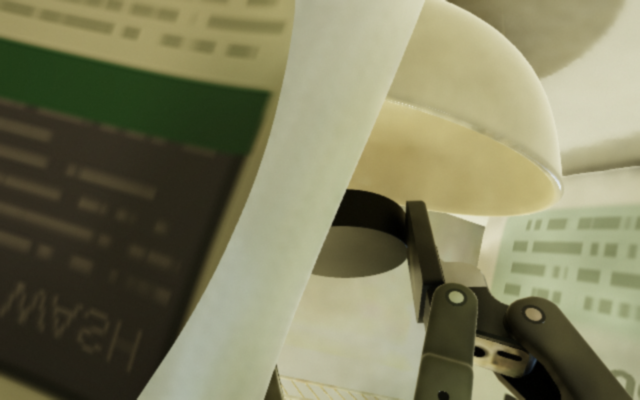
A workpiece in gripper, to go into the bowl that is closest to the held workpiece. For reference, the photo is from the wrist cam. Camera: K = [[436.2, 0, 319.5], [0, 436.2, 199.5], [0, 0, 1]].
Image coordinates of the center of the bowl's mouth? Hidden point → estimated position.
(360,164)
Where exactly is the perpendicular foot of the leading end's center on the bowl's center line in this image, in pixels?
(346,219)
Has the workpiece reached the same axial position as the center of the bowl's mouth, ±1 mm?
no
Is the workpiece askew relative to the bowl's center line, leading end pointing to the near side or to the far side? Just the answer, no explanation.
far side
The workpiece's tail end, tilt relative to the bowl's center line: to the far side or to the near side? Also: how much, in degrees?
near side, 23 deg
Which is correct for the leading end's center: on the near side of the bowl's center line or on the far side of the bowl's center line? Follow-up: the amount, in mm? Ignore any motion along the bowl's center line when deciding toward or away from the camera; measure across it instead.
far side, 7.8 mm
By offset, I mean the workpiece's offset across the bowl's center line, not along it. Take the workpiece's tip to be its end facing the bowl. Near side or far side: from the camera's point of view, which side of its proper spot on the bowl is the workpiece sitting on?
Far side
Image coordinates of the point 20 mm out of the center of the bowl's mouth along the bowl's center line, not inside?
(347,214)
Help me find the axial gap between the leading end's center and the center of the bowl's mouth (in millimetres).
22.3 mm
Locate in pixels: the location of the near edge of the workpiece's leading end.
(345,188)
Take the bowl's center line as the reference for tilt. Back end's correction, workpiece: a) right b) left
b
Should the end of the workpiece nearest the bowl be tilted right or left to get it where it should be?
right
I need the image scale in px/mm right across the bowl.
2.6
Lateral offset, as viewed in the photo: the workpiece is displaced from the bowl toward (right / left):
Left
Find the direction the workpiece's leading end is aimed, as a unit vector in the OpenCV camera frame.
[0.03, -0.86, 0.51]
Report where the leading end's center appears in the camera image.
(343,221)
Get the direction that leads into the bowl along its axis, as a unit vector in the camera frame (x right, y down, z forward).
[0.26, -0.96, 0.13]
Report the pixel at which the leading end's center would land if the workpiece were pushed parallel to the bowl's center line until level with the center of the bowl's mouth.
(357,168)
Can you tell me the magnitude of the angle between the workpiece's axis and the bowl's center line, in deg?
26 deg
